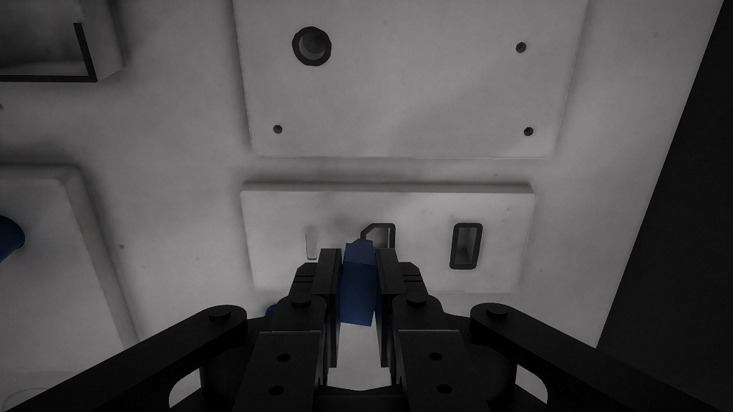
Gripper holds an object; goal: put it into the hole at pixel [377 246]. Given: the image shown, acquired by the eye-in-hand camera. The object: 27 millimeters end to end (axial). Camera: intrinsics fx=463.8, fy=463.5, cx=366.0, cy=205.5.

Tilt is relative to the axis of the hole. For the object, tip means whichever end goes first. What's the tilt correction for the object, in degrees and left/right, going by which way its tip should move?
2° right

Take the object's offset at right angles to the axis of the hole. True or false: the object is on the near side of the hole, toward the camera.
True

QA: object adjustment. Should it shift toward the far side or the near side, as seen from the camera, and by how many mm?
Far side, 8.7 mm

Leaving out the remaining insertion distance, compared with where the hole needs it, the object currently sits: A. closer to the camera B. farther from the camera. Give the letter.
A

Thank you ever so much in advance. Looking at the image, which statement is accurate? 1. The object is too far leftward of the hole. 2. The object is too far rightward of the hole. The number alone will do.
1

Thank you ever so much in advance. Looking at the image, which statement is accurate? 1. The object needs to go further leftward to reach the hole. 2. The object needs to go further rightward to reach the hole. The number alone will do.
2

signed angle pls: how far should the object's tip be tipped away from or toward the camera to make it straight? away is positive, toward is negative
-15°

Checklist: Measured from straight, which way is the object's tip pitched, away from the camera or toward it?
The tip is pitched 15° away from the camera.

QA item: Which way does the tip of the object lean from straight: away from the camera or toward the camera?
The tip leans 15° away from the camera.
